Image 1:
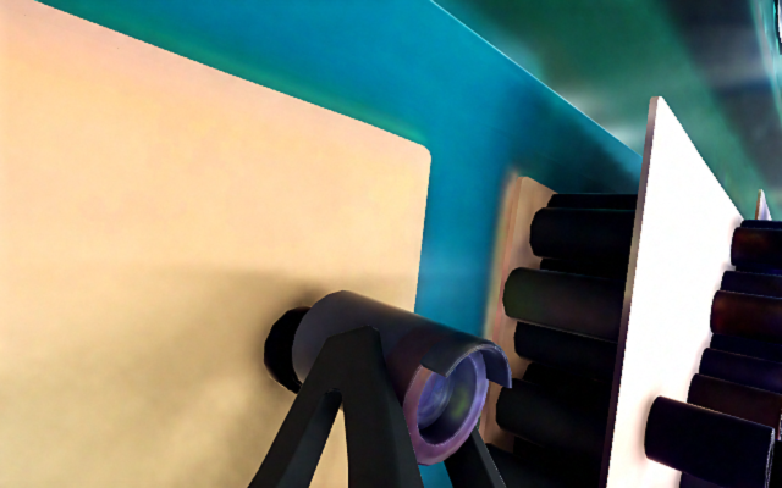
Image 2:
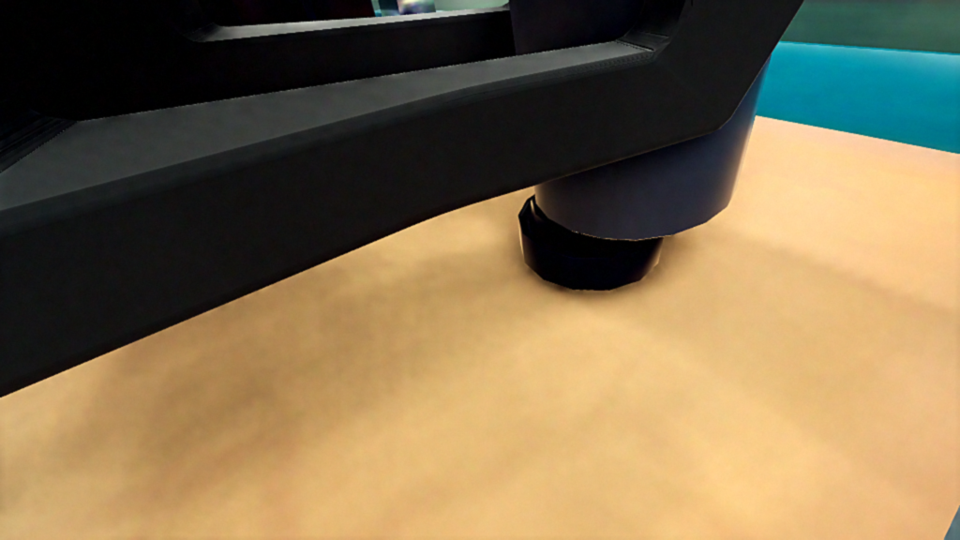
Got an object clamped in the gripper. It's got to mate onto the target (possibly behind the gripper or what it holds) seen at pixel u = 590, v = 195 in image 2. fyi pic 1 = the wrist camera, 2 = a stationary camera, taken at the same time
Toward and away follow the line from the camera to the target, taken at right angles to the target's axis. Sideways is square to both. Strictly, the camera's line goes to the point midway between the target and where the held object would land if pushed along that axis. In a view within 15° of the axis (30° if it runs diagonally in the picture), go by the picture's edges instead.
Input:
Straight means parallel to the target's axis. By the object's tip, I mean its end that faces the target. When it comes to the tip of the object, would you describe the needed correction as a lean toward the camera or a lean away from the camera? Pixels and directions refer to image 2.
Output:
Toward
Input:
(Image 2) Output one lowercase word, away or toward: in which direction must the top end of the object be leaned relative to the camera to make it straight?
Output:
away
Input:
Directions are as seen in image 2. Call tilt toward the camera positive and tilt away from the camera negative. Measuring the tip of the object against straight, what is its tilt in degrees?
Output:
-2°
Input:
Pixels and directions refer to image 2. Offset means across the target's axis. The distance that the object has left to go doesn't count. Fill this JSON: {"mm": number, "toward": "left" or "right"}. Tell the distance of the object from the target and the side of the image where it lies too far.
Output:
{"mm": 5.7, "toward": "right"}
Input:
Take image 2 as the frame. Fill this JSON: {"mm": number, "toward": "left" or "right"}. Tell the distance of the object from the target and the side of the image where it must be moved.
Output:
{"mm": 5.7, "toward": "left"}
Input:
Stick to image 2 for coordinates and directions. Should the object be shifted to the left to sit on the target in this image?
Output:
Yes
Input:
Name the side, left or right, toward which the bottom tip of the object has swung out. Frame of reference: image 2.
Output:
right
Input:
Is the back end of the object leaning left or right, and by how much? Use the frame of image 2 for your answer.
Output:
Left, 4°
